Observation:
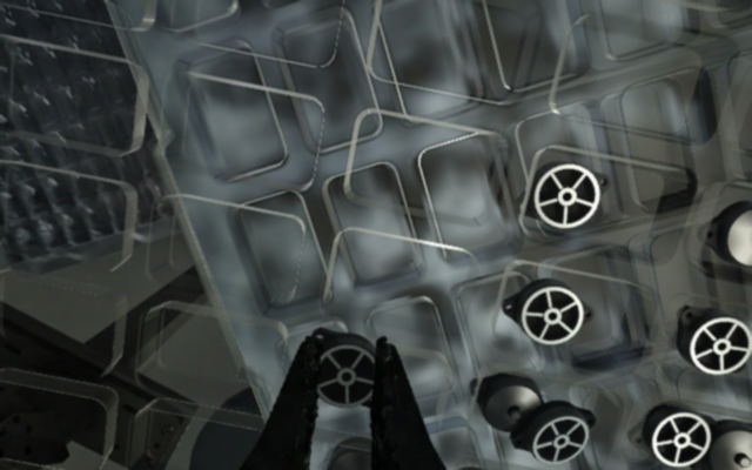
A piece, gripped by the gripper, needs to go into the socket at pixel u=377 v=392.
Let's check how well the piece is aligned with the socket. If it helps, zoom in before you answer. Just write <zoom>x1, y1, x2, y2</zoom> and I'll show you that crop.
<zoom>80, 50, 500, 470</zoom>
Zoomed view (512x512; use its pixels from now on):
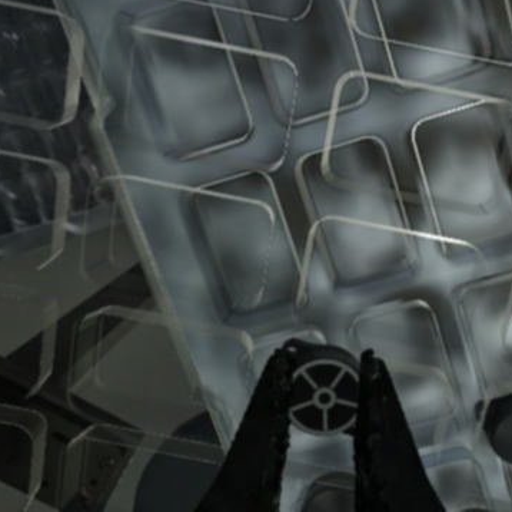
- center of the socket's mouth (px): x=362, y=416
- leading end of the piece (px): x=323, y=385
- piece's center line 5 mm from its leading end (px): x=324, y=394
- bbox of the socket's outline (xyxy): [267, 349, 459, 481]
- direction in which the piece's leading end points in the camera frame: [-0.08, -0.18, 0.98]
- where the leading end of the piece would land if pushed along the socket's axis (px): x=326, y=368
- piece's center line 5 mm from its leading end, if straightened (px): x=321, y=395

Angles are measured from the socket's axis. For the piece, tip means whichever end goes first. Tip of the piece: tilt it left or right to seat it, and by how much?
Right by 6°

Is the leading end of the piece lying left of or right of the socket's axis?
left

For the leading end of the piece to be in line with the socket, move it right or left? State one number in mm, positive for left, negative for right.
-9.7

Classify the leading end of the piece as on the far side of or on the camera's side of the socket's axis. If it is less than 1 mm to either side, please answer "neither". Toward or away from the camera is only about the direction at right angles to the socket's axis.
camera's side
